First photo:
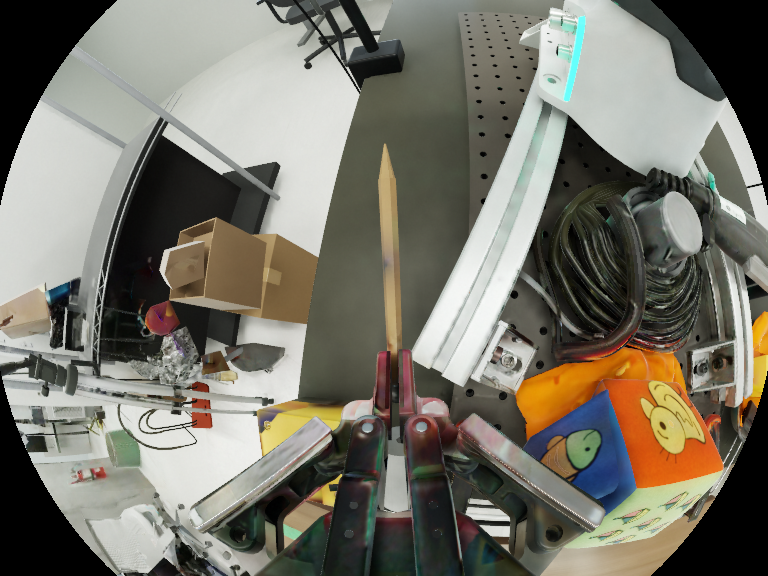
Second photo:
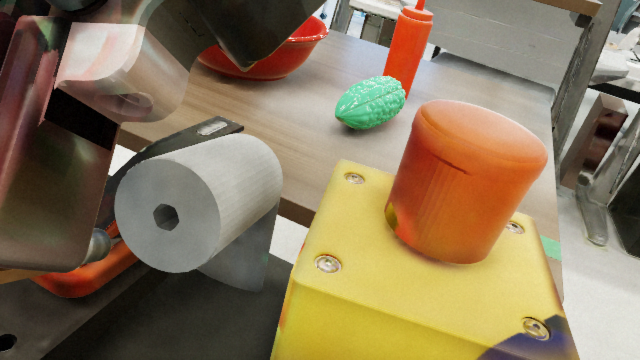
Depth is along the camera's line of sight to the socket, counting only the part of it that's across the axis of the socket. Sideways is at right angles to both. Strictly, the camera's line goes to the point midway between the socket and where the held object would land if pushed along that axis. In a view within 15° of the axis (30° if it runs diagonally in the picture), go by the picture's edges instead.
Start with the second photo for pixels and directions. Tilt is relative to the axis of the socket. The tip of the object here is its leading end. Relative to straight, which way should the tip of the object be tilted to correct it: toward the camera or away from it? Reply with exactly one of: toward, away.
toward
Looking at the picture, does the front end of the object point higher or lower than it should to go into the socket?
lower
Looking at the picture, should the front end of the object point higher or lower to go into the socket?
higher
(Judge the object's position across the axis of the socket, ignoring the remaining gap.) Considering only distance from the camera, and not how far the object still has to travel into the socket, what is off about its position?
It is too close to the camera
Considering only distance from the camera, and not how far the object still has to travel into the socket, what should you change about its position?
Move it farther from the camera
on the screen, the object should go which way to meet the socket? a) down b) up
a
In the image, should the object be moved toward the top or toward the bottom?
Bottom
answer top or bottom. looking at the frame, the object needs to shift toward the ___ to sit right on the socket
bottom
